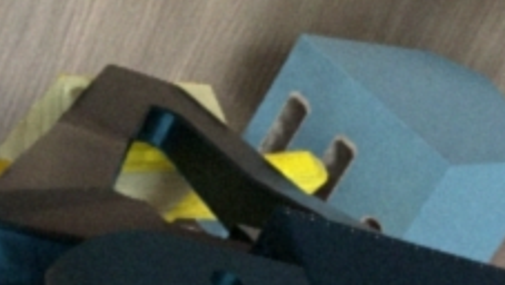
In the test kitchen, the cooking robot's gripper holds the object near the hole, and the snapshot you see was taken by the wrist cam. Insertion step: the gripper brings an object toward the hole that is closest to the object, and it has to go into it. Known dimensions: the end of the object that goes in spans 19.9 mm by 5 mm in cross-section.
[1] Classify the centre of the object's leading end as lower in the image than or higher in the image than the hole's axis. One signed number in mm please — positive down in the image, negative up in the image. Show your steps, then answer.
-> Leading end at (306, 184), hole at (321, 184)
Gap along the axis ≈ 2.8 mm
Pushed straight in, it lands at (314, 184)
Its miss has a component of 1.1 px up in the image
Scale that way ≈ 4.91 px/mm
Offset = 1.1 / 4.91 = 0.2 mm
So: -0.2
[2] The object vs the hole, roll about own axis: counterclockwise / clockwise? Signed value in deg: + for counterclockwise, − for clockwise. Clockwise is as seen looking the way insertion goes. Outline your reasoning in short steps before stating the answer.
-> Across its leading end, its midline runs from (301, 174) to (311, 195)
Matched to the hole, that would run from (299, 177) to (313, 192)
So it's rolled about 19° clockwise
So: -19
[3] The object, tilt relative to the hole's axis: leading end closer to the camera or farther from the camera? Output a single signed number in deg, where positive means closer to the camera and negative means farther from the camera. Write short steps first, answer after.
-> If it were straight, the object would be seen about 37° from end-on
It's seen about 42° from end-on
Its tail end leans 42 - 37 = 5° farther from the camera, so its leading end points closer to the camera
So: 5
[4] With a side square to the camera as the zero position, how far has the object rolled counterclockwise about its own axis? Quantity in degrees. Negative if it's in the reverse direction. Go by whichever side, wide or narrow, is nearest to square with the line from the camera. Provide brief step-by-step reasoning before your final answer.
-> Across its leading end, its midline runs from (301, 174) to (311, 195)
Square to the camera, that would run from (306, 172) to (307, 197)
So it's rolled about 30° counterclockwise
So: 30
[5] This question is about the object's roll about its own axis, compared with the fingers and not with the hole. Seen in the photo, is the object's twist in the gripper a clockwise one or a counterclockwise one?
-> It's a clockwise twist.
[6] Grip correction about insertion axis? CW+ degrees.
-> -18°
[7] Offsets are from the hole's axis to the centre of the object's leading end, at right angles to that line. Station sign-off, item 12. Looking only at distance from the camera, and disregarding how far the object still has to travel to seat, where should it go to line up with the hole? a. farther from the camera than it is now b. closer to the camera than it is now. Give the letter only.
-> b
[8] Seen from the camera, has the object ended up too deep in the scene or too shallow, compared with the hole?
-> Too deep
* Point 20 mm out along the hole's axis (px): (258, 189)
